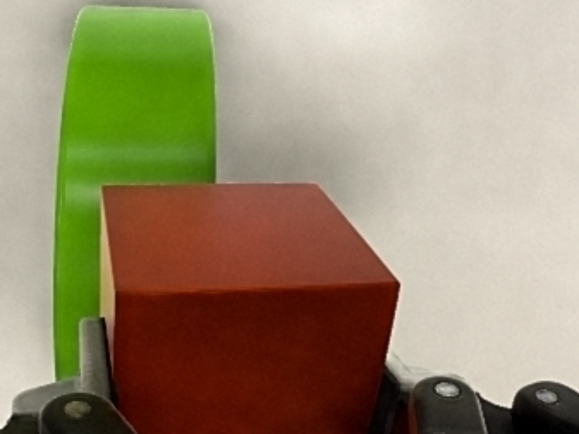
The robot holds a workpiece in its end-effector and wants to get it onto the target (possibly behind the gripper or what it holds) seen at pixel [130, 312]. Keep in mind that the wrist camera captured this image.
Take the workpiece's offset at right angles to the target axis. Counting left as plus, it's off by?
-19 mm

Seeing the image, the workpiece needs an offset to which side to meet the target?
The left

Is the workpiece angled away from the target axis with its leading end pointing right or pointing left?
left

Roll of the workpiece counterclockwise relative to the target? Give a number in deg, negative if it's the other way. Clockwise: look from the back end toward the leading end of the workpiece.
1

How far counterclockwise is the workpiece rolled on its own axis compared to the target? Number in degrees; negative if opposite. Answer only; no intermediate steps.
1

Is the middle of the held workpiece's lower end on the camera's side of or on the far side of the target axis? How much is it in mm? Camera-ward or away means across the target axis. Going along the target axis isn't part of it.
camera's side, 13 mm

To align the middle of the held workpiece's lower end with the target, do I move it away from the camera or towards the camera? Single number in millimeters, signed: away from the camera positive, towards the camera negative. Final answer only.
13

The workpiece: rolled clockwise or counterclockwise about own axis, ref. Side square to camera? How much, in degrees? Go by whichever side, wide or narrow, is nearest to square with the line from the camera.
clockwise, 21°

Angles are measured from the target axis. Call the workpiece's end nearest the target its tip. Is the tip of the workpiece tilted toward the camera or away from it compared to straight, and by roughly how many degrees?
Toward the camera, 3°

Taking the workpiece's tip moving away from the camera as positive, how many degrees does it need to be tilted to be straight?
3°

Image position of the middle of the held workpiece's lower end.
(205, 281)

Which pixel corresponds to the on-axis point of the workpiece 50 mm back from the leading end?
(248, 404)

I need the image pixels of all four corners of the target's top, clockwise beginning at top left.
(52, 265), (212, 273), (204, 357), (53, 349)

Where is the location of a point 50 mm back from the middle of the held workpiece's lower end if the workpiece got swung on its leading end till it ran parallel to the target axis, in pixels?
(218, 394)

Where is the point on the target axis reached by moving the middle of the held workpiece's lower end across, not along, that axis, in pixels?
(128, 329)

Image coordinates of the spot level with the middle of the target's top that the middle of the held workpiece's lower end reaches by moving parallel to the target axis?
(203, 266)

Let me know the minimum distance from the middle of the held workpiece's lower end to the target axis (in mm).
23 mm

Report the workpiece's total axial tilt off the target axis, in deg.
7°
